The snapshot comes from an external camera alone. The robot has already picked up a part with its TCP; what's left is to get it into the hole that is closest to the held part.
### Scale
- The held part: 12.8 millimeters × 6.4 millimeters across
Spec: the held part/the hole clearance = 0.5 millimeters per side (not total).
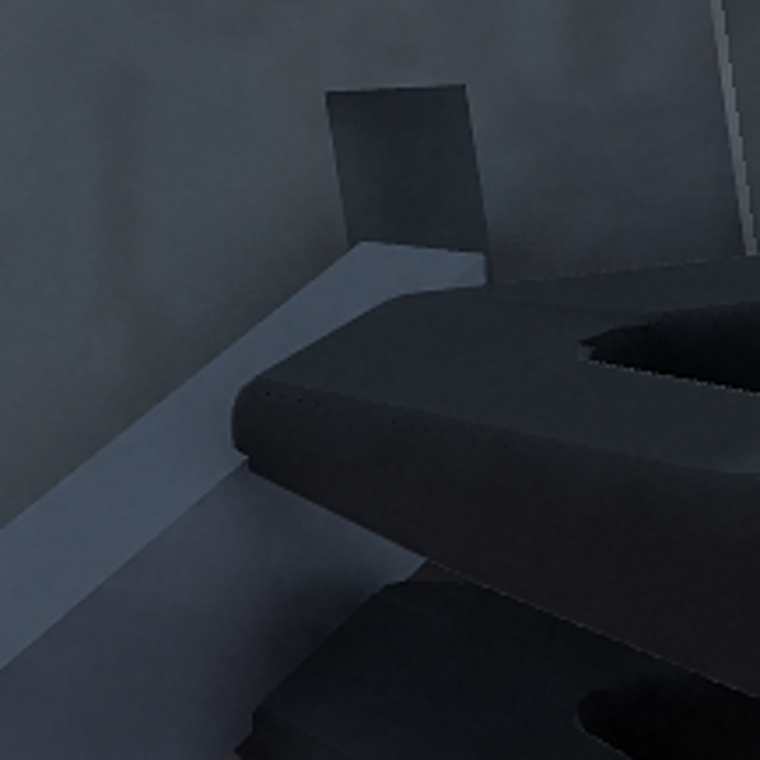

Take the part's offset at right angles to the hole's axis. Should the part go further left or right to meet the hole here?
left
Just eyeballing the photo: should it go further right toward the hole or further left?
It should go further left.
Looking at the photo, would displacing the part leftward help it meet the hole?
Yes
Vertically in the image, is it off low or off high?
Low
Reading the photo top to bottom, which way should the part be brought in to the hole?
Toward the top
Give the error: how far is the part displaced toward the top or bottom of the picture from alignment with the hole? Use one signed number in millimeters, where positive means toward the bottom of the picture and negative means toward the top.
+6 mm
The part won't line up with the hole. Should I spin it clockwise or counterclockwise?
Spin it 8° counterclockwise.
